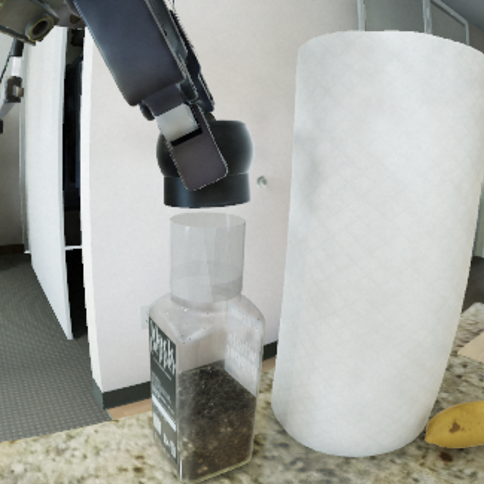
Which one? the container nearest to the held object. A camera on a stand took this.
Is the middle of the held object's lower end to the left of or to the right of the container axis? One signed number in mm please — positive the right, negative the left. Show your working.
Leading end at x=207, y=201, container at x=207, y=219
Gap along the axis ≈ 9.8 mm
Pushed straight on, it lands at x=207, y=219
Its miss has a component of 0.5 px to the left
Scale that way ≈ 1.81 px/mm
Offset = 0.5 / 1.81 = 0.3 mm
=> -0.3
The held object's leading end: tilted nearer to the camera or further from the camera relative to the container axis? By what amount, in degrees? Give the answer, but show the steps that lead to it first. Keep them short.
If it were straight, the held object would be seen about 81° from end-on
It's seen about 82° from end-on
Its top leans 82 - 81 = 1° further from the camera, so its leading end points nearer to the camera
=> Nearer, 1°
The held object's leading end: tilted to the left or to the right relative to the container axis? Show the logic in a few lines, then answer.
Leading end at x=207, y=201
10 mm back along its center line: x=206, y=183
If it were straight, that would be at x=207, y=183
The difference has a component of 1.3 px to the left
At about 1.84 px/mm, that's 1.3 / 1.84 = 0.7 mm
Its top leans asin(0.7 / 10) = 4° that way, so its leading end points to the right
=> Right
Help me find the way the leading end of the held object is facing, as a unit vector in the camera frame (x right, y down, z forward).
[0.04, 1.00, 0.07]
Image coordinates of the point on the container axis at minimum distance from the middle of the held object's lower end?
x=208, y=201
